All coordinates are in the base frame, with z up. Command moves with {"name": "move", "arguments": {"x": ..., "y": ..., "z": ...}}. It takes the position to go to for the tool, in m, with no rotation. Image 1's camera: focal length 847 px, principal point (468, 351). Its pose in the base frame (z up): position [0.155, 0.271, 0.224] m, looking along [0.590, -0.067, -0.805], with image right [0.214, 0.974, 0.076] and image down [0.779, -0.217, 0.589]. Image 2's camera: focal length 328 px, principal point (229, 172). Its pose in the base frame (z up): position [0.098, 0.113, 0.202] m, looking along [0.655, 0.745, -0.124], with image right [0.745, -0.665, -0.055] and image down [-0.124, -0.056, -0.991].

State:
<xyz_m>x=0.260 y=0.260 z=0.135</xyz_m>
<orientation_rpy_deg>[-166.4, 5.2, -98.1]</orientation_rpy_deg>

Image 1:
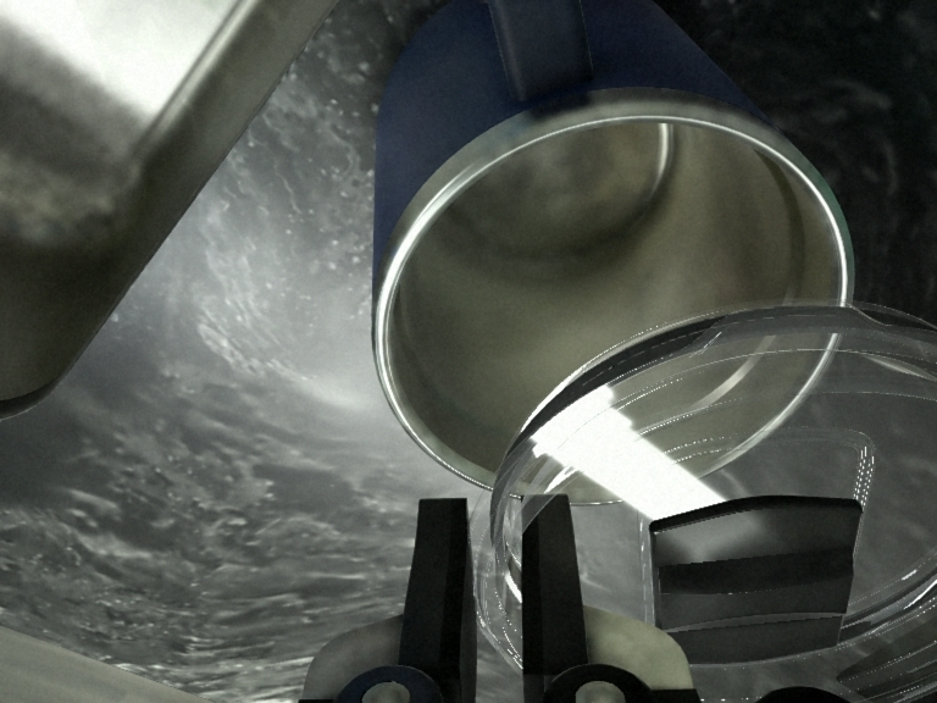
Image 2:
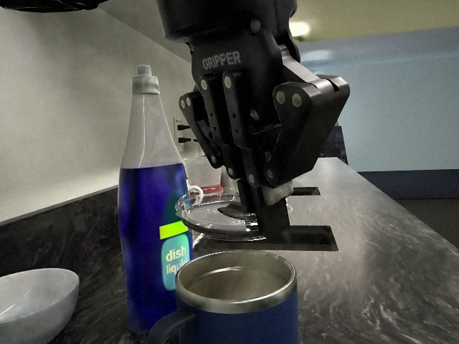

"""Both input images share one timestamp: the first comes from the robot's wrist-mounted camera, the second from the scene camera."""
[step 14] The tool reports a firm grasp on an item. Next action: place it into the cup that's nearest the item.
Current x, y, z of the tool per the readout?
x=0.260 y=0.260 z=0.135

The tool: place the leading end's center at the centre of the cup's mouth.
{"name": "move", "arguments": {"x": 0.248, "y": 0.247, "z": 0.103}}

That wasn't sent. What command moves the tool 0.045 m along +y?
{"name": "move", "arguments": {"x": 0.260, "y": 0.305, "z": 0.135}}
